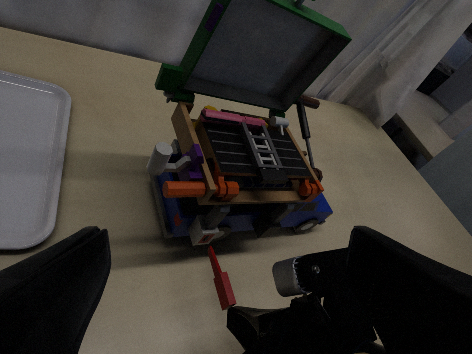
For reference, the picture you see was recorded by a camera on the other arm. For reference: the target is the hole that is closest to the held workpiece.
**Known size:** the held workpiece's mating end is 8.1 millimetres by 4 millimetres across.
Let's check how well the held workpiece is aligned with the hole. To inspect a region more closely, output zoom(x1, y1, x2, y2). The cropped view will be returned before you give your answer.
zoom(150, 210, 250, 310)
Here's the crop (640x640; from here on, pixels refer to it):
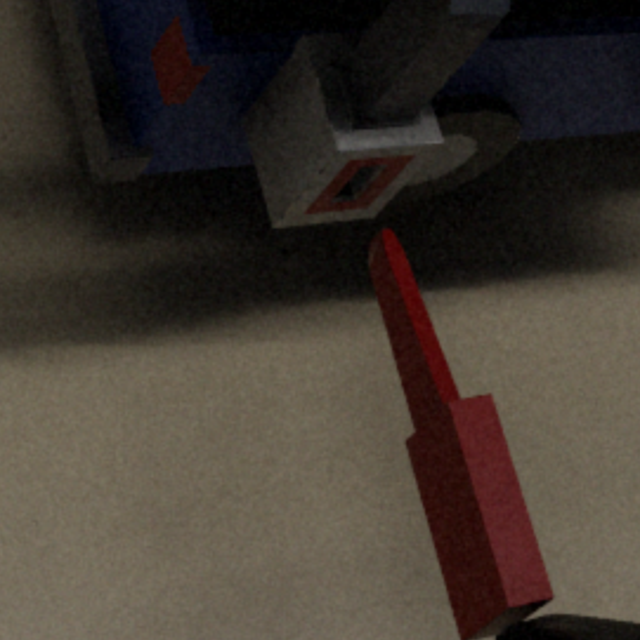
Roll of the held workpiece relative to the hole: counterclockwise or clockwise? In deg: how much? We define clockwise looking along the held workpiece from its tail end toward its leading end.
counterclockwise, 2 degrees
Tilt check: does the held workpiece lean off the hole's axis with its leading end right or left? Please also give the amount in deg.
0 degrees
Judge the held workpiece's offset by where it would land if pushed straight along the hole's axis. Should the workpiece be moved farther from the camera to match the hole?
No
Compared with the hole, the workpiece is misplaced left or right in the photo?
Right
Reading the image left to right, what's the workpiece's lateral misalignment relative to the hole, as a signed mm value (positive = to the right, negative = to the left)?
+0.9 mm
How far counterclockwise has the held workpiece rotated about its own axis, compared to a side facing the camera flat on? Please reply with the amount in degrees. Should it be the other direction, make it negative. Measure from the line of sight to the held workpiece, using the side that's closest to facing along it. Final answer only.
-30
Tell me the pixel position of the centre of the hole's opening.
[359, 184]
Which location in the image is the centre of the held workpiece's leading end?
[379, 235]
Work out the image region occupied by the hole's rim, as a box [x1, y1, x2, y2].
[331, 165, 386, 202]
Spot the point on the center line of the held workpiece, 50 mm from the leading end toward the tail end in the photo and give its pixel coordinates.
[456, 500]
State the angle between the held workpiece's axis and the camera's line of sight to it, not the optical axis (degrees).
70 degrees
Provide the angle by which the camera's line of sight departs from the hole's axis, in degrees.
68 degrees
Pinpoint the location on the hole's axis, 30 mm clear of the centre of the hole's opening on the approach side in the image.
[404, 337]
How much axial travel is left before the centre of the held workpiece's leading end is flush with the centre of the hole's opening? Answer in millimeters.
7.3 mm
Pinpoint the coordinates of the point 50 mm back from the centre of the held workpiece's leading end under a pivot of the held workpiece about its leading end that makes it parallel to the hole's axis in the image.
[458, 500]
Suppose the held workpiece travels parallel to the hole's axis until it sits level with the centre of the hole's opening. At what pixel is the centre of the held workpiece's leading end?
[369, 199]
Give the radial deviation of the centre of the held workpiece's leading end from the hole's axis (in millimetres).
8.9 mm
